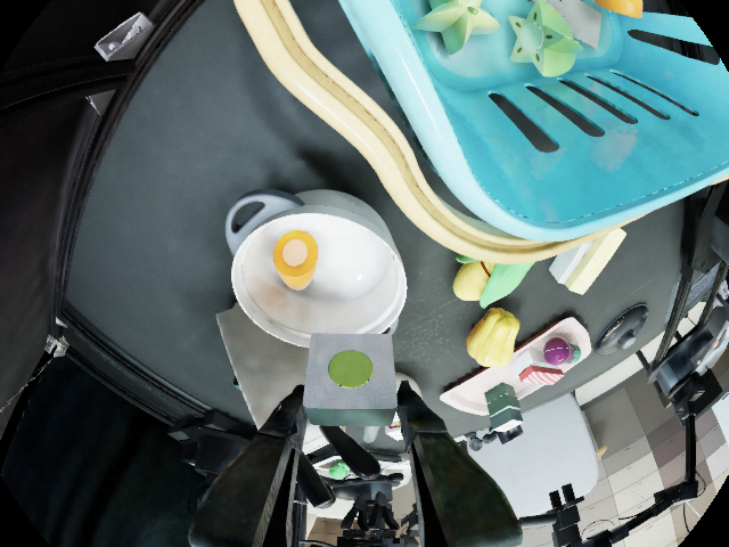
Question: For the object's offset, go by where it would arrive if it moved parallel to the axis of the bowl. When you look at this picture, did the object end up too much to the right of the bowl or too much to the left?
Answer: right
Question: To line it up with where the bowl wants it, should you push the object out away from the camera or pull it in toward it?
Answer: Push out
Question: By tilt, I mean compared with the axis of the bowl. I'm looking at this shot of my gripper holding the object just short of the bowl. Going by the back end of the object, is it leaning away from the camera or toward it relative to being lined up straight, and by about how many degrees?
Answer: Away from the camera, 2°
